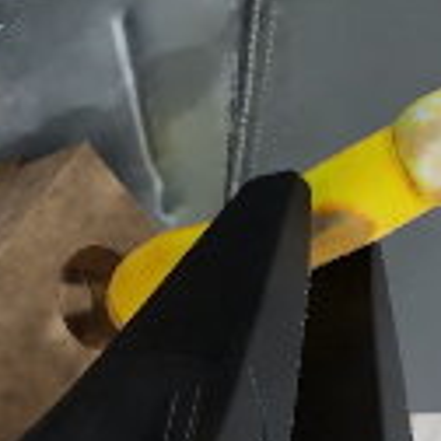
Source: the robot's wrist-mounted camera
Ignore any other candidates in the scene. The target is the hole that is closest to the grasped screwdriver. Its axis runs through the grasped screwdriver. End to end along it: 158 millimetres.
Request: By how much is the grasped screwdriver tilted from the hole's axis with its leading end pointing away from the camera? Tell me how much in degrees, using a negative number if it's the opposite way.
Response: -5.9

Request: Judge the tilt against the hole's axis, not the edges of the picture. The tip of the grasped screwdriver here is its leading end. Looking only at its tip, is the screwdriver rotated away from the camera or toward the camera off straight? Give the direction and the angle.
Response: Toward the camera, 5.9°

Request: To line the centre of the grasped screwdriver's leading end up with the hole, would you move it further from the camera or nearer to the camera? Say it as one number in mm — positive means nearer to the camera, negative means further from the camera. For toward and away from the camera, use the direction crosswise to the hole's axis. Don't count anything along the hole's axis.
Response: 0.8

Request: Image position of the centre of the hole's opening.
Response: (103, 297)

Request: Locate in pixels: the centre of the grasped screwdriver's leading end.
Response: (127, 310)

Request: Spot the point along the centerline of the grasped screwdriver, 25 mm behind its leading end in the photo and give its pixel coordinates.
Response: (217, 267)

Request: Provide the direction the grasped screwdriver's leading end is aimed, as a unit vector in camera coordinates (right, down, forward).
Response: [-0.77, 0.44, 0.47]

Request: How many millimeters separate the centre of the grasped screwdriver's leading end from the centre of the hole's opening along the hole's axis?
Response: 6.9 mm

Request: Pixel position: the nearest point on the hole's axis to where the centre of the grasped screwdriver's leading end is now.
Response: (123, 295)
